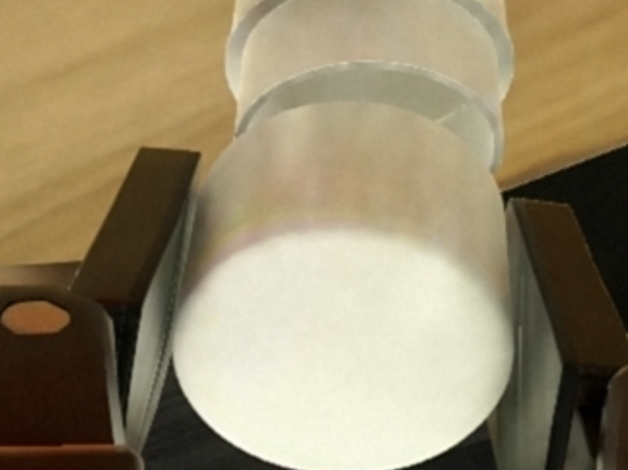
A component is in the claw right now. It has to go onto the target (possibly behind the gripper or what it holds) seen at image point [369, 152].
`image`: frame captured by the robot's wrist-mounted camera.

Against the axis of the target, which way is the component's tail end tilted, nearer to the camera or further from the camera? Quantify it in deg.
nearer, 15 degrees

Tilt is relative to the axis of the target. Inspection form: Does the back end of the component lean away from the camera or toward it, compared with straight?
The back end leans 15° toward the camera.

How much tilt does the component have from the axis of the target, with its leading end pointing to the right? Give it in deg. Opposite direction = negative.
+1

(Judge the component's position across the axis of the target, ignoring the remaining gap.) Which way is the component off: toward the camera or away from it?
Away from the camera, 1.5 mm.

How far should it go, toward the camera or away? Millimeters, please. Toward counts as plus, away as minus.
+1.5 mm

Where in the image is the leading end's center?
(351, 226)

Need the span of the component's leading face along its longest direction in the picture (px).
308 px

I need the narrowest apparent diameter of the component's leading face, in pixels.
240 px

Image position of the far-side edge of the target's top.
(366, 231)

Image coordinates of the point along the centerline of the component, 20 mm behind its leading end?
(342, 365)

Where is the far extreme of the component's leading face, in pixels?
(347, 340)

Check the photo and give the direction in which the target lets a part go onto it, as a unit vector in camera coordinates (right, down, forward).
[-0.03, -0.71, 0.70]

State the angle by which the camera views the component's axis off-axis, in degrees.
40 degrees

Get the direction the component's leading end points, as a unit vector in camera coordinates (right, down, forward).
[-0.03, -0.51, 0.86]

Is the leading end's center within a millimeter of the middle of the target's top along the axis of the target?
no

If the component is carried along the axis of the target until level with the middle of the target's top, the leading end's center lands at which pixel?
(353, 160)

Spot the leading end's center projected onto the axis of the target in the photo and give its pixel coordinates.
(367, 218)
